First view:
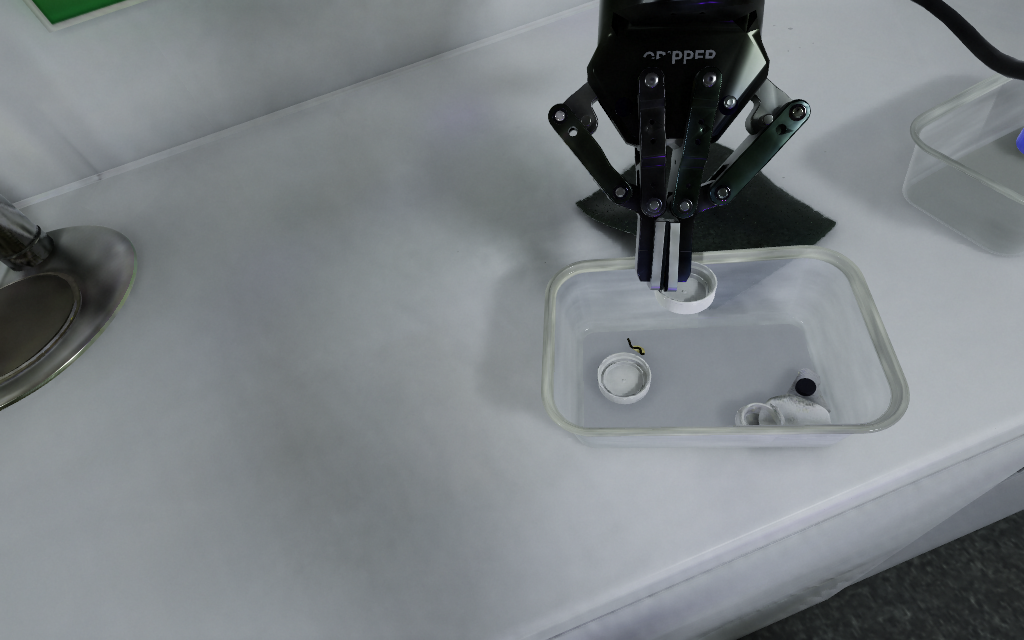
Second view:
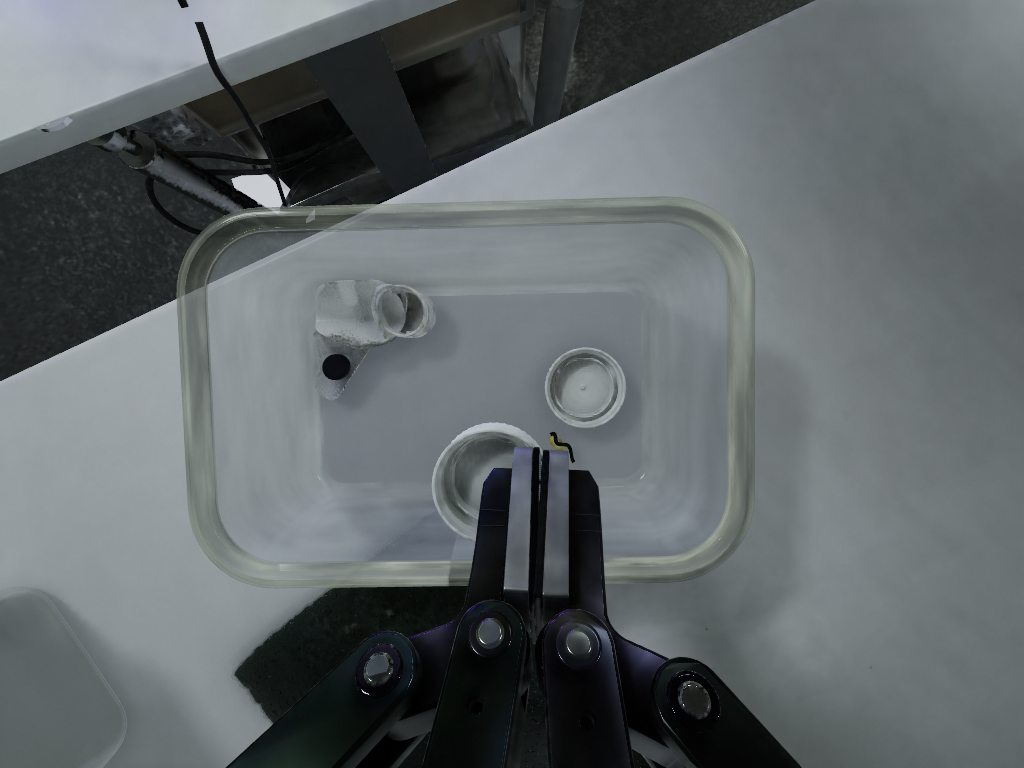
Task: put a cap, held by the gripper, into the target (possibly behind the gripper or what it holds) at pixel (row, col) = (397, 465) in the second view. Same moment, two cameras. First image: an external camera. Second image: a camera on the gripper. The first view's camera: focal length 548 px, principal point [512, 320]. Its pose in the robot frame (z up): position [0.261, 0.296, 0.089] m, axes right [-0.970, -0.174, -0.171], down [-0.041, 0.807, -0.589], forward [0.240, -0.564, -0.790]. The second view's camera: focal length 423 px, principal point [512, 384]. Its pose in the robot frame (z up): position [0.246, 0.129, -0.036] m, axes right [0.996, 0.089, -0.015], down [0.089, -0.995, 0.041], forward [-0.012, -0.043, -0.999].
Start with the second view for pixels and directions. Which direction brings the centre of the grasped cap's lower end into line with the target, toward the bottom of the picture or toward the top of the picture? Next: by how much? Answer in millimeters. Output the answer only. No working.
up, 22.1 mm
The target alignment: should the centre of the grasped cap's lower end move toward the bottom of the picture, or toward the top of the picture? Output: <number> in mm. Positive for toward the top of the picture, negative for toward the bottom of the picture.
22.1
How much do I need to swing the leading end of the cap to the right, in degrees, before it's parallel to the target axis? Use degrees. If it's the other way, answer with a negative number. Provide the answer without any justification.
-1
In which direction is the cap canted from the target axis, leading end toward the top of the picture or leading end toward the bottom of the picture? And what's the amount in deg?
up, 4°
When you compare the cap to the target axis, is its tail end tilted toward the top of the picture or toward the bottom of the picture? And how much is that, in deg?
down, 4°
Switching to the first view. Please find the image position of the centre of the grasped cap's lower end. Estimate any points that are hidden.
[684, 293]
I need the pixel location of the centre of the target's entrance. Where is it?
[704, 332]
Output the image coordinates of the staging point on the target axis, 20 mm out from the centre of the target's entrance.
[708, 309]
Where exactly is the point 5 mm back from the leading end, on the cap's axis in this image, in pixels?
[684, 286]
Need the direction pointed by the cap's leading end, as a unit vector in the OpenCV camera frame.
[0.15, 0.65, 0.75]
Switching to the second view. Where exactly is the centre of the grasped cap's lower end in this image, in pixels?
[494, 475]
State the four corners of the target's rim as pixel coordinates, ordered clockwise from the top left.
[182, 220], [744, 204], [744, 571], [201, 579]
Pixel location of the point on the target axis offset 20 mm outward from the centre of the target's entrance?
[455, 403]
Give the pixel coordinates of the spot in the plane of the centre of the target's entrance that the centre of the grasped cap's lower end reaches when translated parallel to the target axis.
[495, 470]
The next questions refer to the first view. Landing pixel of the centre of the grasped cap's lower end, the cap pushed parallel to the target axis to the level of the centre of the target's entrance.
[683, 300]
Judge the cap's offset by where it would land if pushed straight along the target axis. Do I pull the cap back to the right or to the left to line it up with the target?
right
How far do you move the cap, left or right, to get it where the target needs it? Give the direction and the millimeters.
13.6 mm right
